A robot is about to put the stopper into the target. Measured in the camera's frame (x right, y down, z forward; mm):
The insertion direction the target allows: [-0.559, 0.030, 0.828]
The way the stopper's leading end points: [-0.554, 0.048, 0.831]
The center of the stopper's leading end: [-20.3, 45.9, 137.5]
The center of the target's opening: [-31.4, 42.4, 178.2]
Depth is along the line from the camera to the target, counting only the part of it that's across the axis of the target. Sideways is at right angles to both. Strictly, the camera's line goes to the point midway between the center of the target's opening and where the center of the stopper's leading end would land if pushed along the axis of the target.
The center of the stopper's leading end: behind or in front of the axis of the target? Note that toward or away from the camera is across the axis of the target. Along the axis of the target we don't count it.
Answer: In front
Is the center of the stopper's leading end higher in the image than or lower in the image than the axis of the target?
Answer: Lower
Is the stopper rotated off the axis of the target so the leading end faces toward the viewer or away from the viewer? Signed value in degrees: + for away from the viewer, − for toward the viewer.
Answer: 1
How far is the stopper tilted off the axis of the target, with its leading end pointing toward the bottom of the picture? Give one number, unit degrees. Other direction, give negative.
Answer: 1
